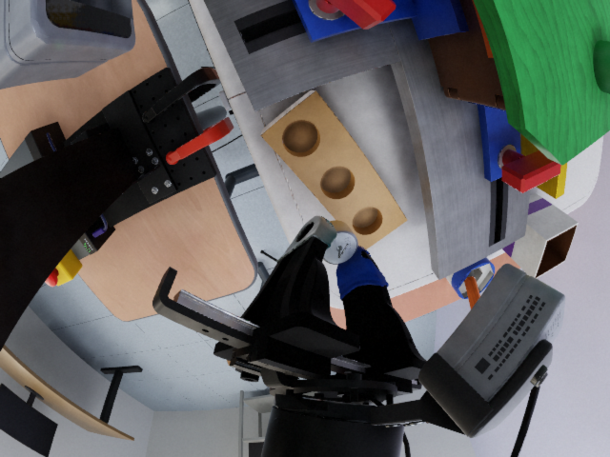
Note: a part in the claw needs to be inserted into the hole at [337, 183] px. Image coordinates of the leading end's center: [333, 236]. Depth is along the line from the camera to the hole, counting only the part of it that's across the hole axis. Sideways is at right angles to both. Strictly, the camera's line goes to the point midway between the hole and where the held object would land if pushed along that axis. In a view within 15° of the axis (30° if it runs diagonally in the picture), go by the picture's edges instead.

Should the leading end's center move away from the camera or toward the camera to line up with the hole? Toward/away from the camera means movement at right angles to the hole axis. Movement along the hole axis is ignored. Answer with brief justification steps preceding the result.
Leading end at [333, 236], hole at [337, 183]
Gap along the axis ≈ 33.1 mm
Pushed straight in, it lands at [324, 213]
Its miss has a component of 22.4 px away from the camera
Scale that way ≈ 1.21 px/mm
Offset = 22.4 / 1.21 = 18.5 mm
=> Toward
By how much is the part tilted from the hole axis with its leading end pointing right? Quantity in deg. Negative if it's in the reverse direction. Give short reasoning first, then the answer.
Leading end at [333, 236]
20 mm back along its center line: [342, 253]
If it were straight, that would be at [339, 254]
The difference has a component of 3.3 px right
At about 1.69 px/mm, that's 3.3 / 1.69 = 2.0 mm
Its tail end leans asin(2.0 / 20) = 6° that way, so its leading end points left
=> -6
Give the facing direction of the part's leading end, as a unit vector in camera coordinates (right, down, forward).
[-0.19, -0.46, 0.87]
